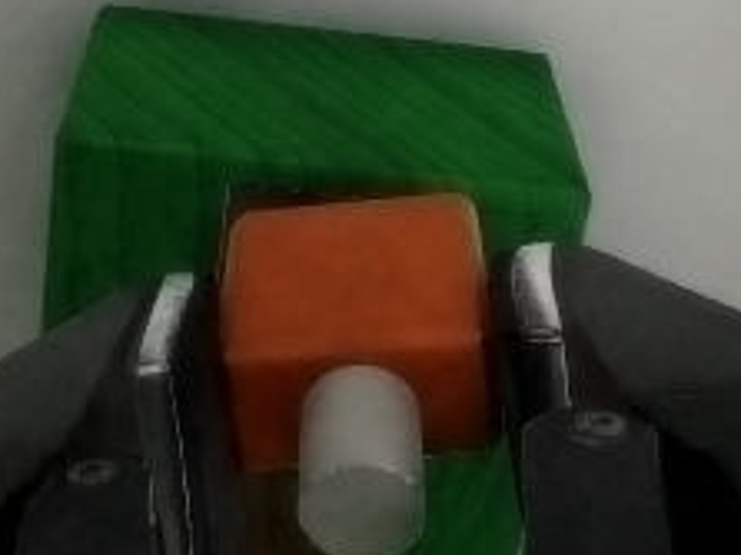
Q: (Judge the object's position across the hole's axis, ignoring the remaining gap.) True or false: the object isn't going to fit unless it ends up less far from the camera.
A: False

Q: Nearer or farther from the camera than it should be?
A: nearer

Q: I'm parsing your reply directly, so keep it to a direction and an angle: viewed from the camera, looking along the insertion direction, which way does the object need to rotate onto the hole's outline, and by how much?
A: clockwise 14°

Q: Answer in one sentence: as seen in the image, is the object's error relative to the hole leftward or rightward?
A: Its error is rightward.

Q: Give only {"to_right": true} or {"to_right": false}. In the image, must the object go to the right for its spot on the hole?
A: {"to_right": false}
